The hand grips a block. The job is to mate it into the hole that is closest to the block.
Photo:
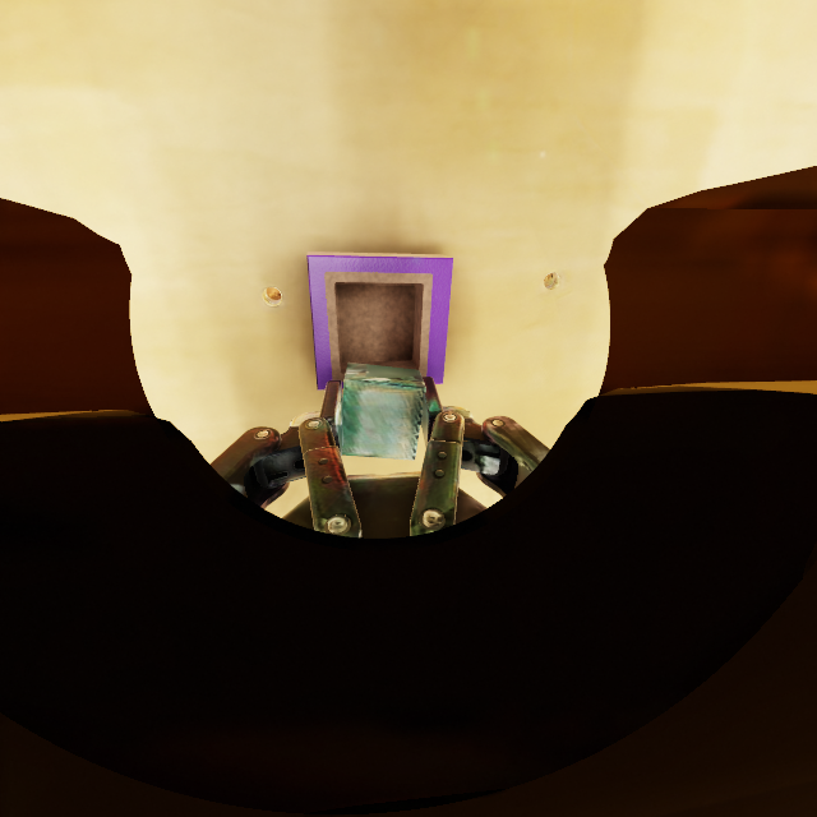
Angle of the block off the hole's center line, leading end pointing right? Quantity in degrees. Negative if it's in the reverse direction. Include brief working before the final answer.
Leading end at (380, 400)
20 mm back along its center line: (380, 416)
If it were straight, that would be at (386, 417)
The difference has a component of 4.6 px left
At about 2.02 px/mm, that's 4.6 / 2.02 = 2.3 mm
Its back end leans asin(2.3 / 20) = 7° that way, so its leading end points right
Answer: 7
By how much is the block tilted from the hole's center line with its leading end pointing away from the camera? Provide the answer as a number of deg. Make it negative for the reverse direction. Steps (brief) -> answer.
Leading end at (380, 400)
20 mm back along its center line: (380, 416)
If it were straight, that would be at (386, 417)
The difference has a component of 2.7 px towards the camera
At about 1.77 px/mm, that's 2.7 / 1.77 = 1.5 mm
Its back end leans asin(1.5 / 20) = 4° that way, so its leading end points away from the camera
Answer: 4
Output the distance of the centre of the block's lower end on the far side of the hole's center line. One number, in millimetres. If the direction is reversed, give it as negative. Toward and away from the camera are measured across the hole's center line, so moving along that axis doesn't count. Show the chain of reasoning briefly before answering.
Leading end at (380, 400), hole at (380, 329)
Gap along the axis ≈ 6.6 mm
Pushed straight in, it lands at (378, 395)
Its miss has a component of 60.2 px away from the camera
Scale that way ≈ 1.76 px/mm
Offset = 60.2 / 1.76 = 34.2 mm
Answer: 34.2
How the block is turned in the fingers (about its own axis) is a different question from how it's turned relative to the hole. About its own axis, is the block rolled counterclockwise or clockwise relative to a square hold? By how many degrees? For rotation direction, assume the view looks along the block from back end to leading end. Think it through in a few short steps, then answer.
Across its leading end, its midline runs from (345, 397) to (414, 403)
Square in the fingers, that would run from (345, 401) to (415, 399)
So it's rolled about 8° clockwise
Answer: 8 deg clockwise
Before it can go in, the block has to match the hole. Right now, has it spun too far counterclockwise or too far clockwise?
clockwise
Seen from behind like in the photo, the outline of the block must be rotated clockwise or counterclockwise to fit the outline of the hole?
counterclockwise
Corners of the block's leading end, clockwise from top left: (347, 361), (419, 368), (410, 435), (343, 430)
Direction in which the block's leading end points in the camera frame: [-0.08, -0.42, 0.90]
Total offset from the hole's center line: 37.0 mm
